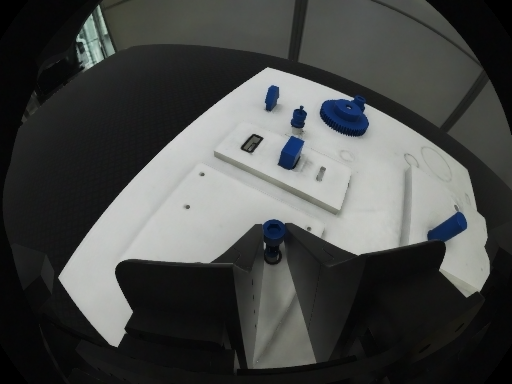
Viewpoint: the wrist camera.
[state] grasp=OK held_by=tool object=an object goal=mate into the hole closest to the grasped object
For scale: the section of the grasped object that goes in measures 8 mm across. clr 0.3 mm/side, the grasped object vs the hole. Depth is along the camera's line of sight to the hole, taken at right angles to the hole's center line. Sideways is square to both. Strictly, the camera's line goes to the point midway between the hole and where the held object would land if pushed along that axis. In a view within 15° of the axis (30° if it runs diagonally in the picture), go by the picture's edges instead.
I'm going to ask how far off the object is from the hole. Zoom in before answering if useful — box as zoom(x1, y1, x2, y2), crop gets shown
zoom(220, 200, 320, 300)
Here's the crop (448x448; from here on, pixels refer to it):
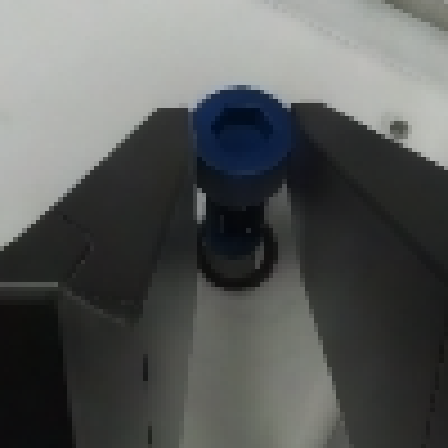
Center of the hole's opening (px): (234, 248)
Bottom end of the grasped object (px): (233, 234)
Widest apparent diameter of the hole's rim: 62 px
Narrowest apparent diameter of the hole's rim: 58 px
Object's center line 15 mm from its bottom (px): (237, 183)
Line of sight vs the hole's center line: 17°
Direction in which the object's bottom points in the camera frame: [0.03, 0.68, 0.73]
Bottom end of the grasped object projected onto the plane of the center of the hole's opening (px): (231, 237)
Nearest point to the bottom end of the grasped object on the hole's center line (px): (235, 245)
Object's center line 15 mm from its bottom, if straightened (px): (248, 202)

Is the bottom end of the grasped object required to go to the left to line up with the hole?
No

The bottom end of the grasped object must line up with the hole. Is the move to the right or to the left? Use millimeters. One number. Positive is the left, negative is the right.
-1

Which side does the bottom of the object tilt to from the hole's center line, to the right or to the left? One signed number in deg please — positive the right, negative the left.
9

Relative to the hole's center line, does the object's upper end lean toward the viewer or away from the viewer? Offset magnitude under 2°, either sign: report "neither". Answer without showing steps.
Away
